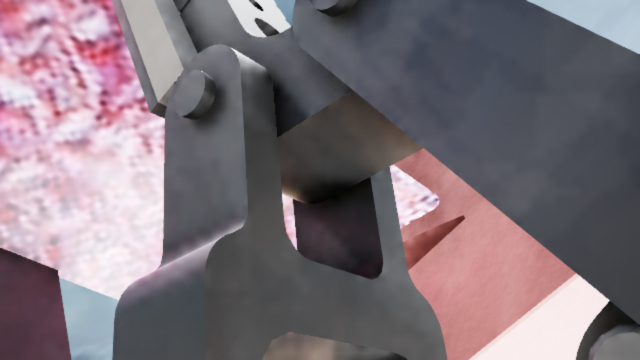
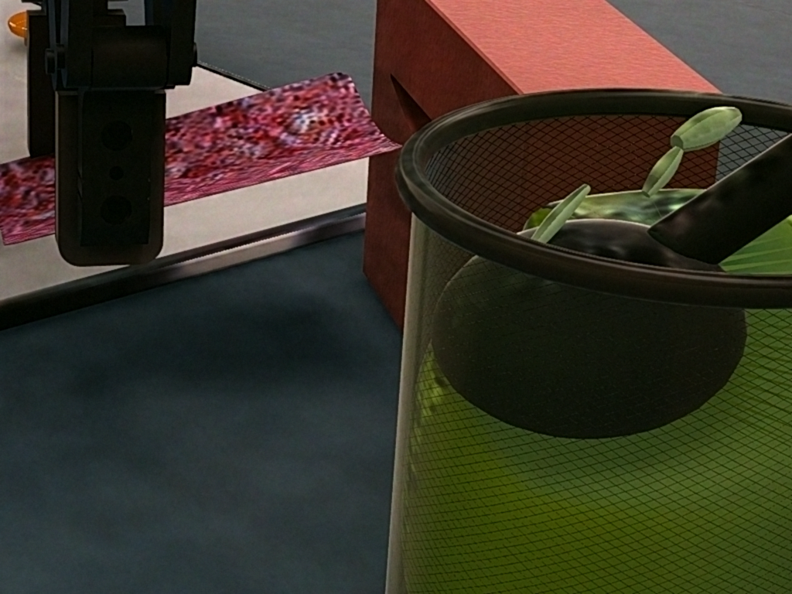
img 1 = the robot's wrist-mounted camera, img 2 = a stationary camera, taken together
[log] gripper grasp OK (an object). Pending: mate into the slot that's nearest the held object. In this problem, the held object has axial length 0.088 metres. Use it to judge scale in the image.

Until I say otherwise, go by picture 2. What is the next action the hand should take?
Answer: Swing the object's back end 12 deg up in the image and 5 deg closer to the camera, pivoting on its leading end. Move the object 0.3 cm down in the image and 0.2 cm closer to the camera. Then push it straight in.
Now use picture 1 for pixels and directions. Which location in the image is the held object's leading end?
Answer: x=351, y=275
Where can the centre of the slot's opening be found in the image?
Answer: x=367, y=286
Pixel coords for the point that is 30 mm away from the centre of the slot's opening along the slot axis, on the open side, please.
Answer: x=275, y=259
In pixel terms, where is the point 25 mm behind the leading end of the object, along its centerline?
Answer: x=264, y=230
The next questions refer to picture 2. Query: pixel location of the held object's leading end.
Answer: x=377, y=118
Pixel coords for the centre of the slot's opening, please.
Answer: x=422, y=129
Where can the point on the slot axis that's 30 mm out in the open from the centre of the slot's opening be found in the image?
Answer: x=293, y=133
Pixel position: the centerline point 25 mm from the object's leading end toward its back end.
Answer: x=271, y=146
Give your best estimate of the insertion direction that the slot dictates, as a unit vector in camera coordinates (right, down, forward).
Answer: [0.96, -0.05, 0.26]
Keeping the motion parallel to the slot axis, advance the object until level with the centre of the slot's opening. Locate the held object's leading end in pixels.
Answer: x=419, y=117
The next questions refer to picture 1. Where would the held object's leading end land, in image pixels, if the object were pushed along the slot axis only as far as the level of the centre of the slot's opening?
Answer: x=379, y=284
